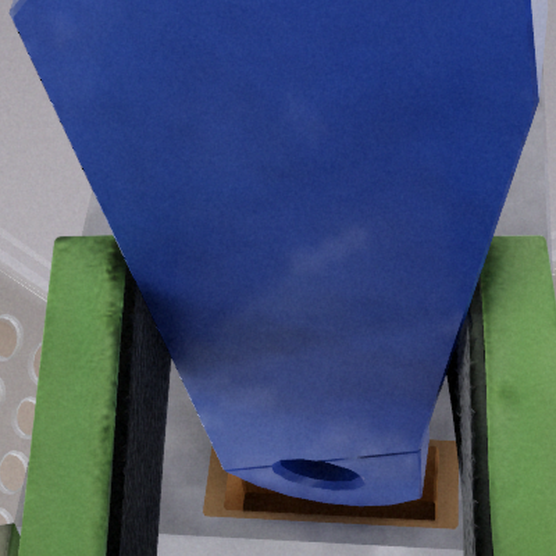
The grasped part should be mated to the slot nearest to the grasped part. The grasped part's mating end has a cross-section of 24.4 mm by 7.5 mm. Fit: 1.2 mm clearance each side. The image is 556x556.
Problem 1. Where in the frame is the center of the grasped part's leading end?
(327,473)
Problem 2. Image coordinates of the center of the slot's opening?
(332,477)
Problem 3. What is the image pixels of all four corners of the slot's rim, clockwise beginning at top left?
(232,437), (438,446), (437,520), (223,509)
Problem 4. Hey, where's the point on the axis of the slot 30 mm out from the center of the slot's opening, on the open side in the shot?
(321,359)
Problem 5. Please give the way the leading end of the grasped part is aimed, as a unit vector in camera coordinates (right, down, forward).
[0.03, 0.51, 0.86]
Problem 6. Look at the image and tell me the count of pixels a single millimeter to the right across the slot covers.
7.8
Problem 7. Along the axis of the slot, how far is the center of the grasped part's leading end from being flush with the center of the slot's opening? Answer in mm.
2.7 mm
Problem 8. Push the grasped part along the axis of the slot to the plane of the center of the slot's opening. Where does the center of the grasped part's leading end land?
(328,482)
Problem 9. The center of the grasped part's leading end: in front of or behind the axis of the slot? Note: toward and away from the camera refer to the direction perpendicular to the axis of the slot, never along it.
in front
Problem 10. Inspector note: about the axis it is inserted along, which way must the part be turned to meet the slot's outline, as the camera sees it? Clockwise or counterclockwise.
counterclockwise
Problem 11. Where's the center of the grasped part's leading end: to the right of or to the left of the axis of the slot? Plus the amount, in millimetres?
left, 0.6 mm
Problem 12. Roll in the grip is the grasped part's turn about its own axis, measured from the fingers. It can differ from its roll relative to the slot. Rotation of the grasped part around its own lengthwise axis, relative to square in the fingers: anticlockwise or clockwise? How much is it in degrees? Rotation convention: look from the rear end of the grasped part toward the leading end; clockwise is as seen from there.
clockwise, 10°
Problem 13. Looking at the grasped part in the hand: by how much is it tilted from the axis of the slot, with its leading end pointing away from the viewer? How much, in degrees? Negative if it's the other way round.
8
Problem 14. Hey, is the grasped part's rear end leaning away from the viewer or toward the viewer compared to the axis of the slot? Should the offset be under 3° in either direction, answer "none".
toward
